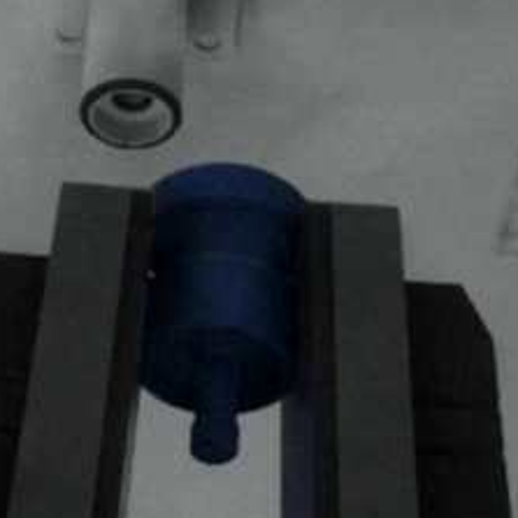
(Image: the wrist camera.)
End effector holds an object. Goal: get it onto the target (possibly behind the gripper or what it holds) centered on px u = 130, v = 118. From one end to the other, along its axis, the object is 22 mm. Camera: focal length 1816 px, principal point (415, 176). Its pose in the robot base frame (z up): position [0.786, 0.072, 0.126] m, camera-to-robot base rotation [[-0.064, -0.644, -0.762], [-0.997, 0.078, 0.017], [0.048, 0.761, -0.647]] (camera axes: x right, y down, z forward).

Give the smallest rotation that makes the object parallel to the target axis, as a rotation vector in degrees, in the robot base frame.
[1, 1, 0]
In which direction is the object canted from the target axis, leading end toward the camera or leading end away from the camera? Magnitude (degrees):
1° toward
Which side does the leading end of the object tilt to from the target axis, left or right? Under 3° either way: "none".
none
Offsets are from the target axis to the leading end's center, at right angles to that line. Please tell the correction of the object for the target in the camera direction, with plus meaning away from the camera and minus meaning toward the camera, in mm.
+1.7 mm
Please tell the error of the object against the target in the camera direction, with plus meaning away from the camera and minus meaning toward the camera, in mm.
-1.7 mm
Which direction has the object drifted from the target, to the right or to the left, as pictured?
It has drifted to the right.
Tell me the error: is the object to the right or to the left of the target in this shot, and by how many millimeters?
To the right, 7.9 millimeters
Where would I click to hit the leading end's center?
(225, 214)
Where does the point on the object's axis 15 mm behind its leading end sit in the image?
(217, 376)
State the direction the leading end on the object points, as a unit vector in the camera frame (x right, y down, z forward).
[-0.03, -0.77, 0.63]
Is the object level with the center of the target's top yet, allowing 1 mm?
No
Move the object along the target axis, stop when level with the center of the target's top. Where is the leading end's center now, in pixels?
(228, 109)
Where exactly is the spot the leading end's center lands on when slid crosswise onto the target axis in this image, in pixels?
(123, 224)
